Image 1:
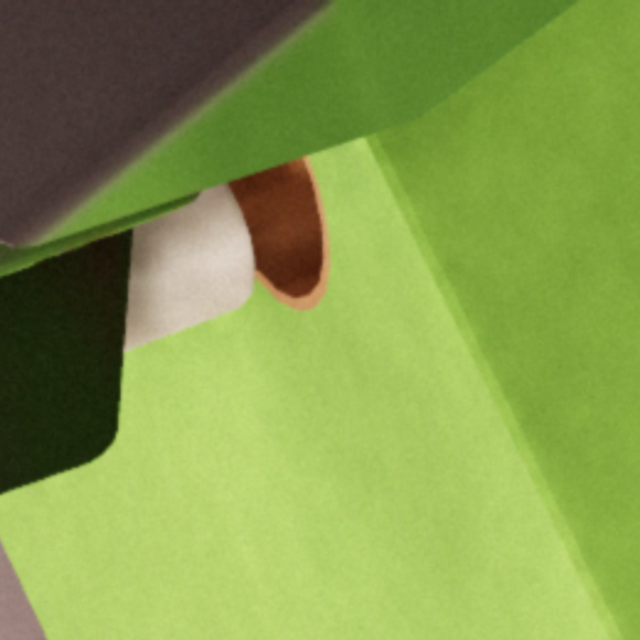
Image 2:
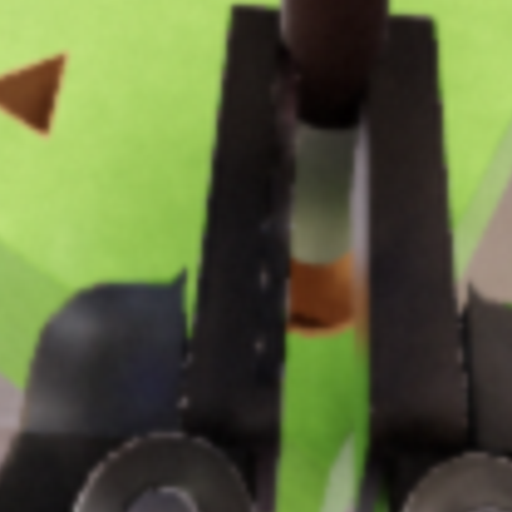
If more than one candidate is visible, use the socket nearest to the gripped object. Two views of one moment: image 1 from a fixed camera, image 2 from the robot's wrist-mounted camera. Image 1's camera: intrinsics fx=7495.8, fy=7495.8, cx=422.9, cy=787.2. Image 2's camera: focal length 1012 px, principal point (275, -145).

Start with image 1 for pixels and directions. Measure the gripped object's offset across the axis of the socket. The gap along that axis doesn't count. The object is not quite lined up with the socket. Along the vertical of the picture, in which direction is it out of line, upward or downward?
Downward

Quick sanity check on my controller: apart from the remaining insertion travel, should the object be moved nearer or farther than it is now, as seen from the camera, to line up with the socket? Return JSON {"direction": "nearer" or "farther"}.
{"direction": "nearer"}

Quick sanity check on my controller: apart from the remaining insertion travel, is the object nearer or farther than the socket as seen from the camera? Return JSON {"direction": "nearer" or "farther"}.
{"direction": "farther"}
